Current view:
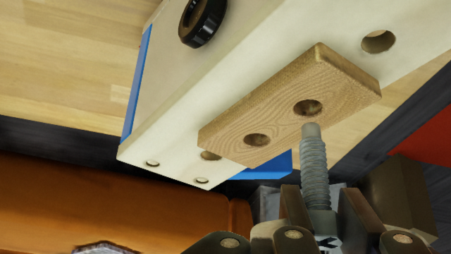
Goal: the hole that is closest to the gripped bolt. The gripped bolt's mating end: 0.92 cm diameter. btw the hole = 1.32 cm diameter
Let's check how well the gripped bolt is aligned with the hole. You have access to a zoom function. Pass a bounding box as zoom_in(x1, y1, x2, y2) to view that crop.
zoom_in(240, 70, 360, 190)
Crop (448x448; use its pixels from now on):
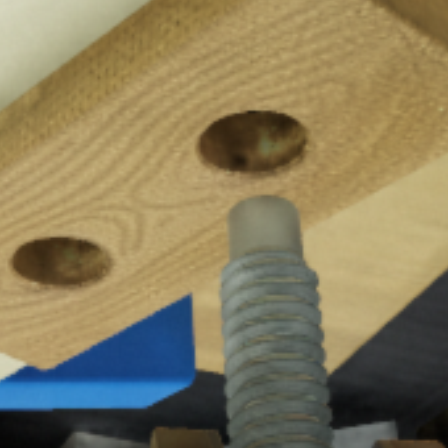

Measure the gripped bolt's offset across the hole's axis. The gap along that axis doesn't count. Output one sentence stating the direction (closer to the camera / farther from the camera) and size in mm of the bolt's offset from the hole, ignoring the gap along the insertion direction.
The bolt is 1.8 mm closer to the camera.

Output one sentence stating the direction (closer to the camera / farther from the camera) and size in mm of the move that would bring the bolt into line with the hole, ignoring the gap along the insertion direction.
Move it 1.8 mm farther from the camera.
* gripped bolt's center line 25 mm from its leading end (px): (278, 403)

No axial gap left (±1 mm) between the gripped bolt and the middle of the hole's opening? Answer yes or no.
no
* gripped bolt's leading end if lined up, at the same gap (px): (259, 221)

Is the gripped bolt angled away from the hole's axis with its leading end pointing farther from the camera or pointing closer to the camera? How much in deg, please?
0°
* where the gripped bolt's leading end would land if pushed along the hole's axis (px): (255, 136)
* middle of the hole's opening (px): (253, 145)
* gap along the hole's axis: 11.2 mm
